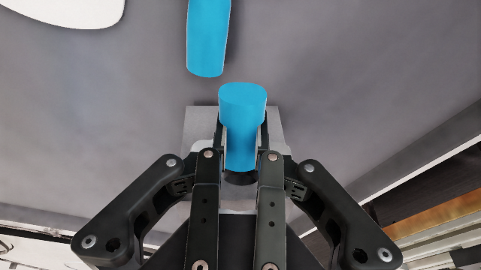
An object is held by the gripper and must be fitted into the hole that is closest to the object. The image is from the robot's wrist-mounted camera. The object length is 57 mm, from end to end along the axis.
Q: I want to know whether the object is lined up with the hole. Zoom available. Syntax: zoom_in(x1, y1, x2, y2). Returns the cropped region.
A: zoom_in(160, 60, 290, 190)
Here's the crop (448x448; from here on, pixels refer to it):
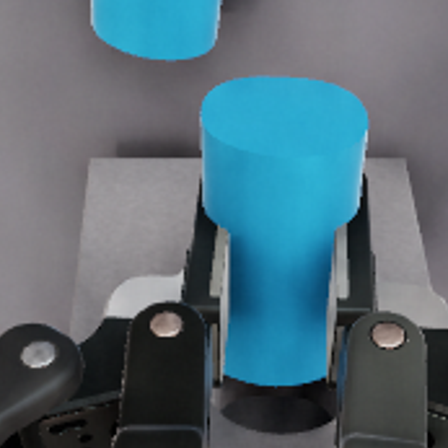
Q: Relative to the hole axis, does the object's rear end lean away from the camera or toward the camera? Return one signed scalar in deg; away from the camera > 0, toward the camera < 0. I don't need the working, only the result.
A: 6
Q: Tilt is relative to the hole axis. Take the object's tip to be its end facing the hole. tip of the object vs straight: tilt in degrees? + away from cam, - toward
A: -6°
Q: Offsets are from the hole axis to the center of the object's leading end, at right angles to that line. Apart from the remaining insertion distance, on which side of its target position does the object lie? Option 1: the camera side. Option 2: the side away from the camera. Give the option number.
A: 2
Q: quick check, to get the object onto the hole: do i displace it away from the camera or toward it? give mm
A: toward the camera, 3 mm
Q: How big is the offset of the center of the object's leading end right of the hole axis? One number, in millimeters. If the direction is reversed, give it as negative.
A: -2
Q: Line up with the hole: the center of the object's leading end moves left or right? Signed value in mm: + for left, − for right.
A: -2
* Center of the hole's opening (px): (279, 383)
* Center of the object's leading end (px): (274, 340)
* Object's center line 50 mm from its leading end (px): (290, 150)
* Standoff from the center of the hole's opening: 12 mm
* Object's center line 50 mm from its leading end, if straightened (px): (289, 171)
